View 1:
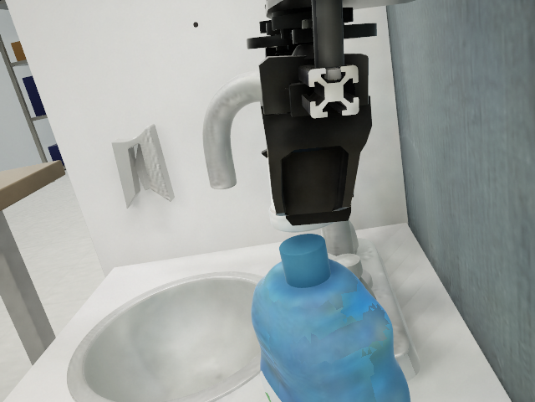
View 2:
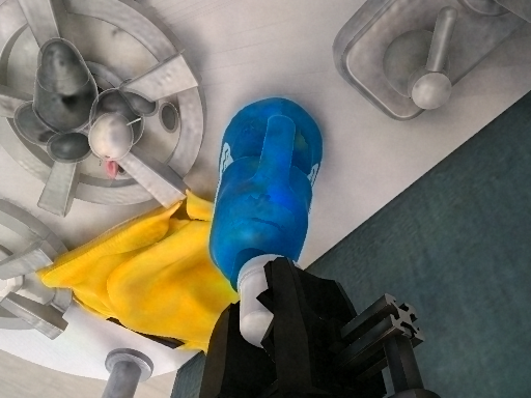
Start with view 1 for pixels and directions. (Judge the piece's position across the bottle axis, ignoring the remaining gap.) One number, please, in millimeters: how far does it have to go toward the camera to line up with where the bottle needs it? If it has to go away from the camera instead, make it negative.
+10.8 mm
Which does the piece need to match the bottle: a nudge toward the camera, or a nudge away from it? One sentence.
It needs a nudge toward the camera.
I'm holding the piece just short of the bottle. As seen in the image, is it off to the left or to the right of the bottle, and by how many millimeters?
To the right, 3.1 mm
